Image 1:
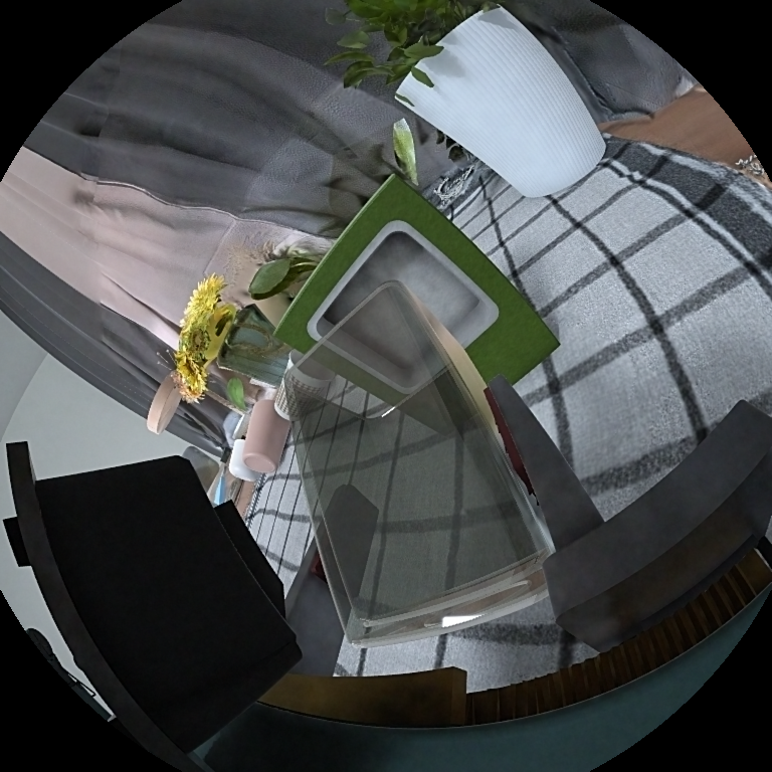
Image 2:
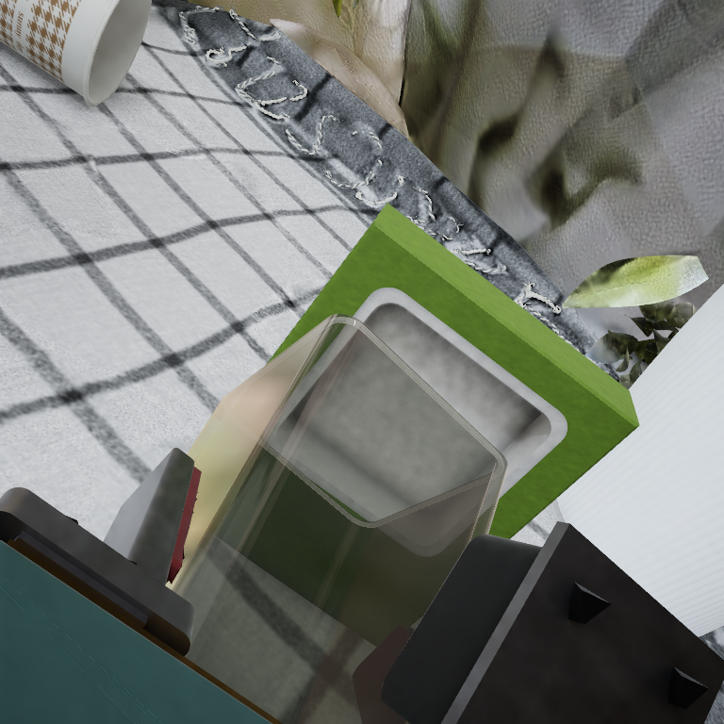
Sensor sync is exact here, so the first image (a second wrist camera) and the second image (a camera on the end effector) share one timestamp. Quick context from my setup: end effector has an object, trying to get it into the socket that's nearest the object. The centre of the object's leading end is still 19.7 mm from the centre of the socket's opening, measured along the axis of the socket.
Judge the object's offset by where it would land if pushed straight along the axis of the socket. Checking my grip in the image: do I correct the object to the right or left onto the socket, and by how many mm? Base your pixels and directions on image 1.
Right, 11.7 mm
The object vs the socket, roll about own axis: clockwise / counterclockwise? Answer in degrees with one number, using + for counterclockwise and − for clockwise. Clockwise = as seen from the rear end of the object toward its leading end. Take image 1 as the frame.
-10.2
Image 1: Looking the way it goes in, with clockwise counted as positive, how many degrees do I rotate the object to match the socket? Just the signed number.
-10.2
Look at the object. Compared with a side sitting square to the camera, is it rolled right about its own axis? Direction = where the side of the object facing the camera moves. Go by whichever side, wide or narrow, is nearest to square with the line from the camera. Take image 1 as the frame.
no
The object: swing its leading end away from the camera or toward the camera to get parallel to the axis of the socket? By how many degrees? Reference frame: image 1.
away, 11.4°
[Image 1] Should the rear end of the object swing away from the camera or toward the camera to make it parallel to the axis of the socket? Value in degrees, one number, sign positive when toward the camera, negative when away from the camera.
11.4
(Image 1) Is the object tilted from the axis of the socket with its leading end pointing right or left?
left
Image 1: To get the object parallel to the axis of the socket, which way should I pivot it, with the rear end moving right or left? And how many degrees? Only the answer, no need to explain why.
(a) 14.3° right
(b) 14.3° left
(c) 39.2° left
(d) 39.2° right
b
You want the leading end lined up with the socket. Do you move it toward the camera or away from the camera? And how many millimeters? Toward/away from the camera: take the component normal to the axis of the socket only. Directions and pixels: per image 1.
toward, 8.9 mm
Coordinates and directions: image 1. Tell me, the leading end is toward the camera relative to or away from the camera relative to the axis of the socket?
away
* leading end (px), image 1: [380, 365]
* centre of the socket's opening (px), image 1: [404, 319]
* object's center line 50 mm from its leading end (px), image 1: [426, 477]
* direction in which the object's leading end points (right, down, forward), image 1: [-0.30, -0.73, 0.61]
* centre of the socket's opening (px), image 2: [408, 433]
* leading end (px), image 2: [357, 433]
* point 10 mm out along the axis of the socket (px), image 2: [403, 451]
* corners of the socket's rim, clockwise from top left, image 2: [386, 293], [560, 426], [426, 552], [269, 439]
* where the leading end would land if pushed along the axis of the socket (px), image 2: [370, 398]
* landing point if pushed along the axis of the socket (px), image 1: [379, 339]
